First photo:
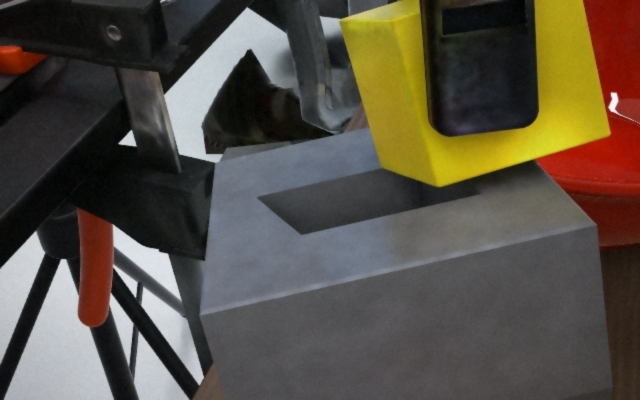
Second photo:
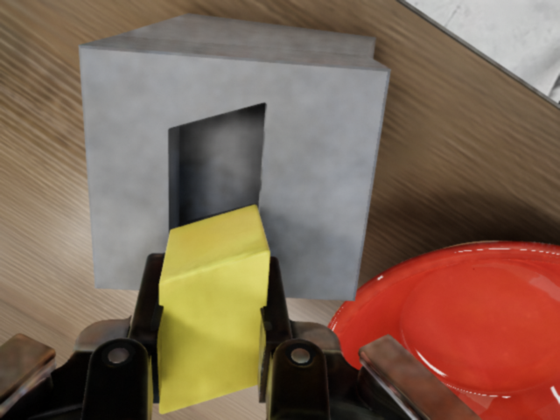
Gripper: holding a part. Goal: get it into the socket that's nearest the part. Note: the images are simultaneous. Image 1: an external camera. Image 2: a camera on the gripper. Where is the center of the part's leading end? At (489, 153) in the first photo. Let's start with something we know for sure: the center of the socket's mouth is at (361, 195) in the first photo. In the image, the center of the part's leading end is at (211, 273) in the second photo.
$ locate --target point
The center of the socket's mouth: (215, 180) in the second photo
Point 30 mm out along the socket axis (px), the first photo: (336, 71)
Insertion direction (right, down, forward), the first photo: [0.21, 0.90, 0.38]
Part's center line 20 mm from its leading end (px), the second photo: (211, 303)
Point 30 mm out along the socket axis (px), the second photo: (205, 219)
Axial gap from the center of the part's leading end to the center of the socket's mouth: 3.2 mm
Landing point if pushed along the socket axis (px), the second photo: (212, 268)
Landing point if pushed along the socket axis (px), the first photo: (490, 165)

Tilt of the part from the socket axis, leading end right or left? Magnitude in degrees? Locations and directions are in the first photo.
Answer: 5° right

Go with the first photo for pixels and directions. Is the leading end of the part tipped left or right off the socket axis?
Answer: Right

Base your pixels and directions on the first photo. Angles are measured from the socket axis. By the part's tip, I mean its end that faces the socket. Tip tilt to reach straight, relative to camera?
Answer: 4° away from the camera.

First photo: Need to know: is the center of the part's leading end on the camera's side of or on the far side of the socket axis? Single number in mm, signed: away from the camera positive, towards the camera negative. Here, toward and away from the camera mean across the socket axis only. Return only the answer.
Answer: 4.1
